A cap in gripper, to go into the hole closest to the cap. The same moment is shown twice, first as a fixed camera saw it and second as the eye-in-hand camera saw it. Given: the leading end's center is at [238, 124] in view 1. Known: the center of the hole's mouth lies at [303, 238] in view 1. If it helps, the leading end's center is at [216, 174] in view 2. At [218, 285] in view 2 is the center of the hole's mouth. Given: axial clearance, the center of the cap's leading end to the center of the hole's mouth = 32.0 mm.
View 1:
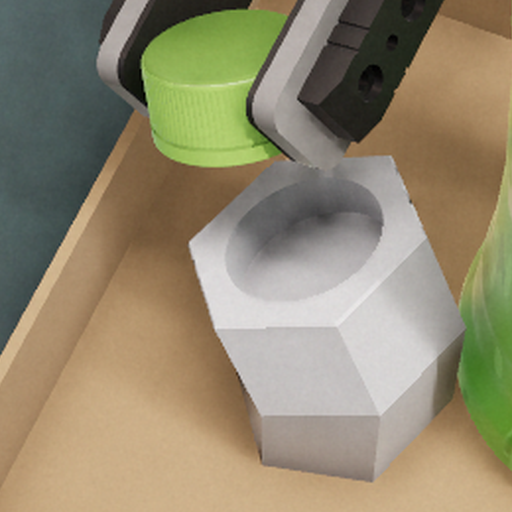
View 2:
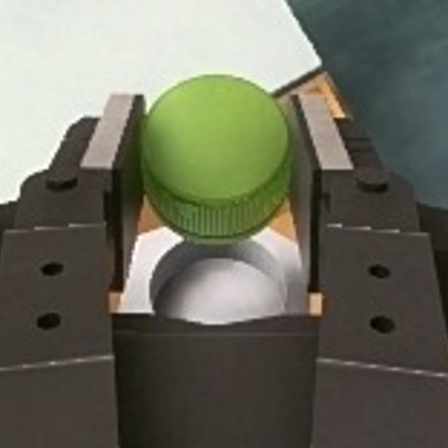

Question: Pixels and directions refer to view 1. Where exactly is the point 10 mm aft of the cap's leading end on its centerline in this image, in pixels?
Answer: [229, 74]
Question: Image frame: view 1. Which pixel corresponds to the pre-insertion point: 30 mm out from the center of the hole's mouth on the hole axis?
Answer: [249, 125]
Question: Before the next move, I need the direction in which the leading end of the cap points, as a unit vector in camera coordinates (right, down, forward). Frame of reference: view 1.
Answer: [0.14, 0.86, 0.49]
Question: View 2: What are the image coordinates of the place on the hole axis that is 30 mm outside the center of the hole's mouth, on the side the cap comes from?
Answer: [215, 188]
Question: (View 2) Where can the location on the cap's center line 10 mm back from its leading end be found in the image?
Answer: [216, 149]
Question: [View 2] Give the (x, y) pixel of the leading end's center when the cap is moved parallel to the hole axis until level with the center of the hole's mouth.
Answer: [218, 278]
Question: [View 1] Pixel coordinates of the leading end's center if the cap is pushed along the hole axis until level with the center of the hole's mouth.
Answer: [296, 245]
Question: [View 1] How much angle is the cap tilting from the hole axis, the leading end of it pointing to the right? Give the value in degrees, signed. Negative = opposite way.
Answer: -14
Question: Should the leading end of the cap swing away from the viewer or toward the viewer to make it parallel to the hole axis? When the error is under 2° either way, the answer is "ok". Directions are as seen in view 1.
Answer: Away
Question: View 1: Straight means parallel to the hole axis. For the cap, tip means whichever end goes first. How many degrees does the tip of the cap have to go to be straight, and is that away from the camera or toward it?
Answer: 10°, away from the camera
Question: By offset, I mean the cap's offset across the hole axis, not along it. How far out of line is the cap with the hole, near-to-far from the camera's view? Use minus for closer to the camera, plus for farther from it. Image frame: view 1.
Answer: -1 mm
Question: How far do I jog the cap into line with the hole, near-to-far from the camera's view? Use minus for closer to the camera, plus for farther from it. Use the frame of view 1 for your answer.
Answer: +1 mm
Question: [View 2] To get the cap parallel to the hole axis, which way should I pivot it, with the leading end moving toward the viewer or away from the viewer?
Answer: Toward
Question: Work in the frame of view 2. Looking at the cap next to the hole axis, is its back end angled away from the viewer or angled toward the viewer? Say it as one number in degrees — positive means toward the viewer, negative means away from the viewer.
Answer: +17
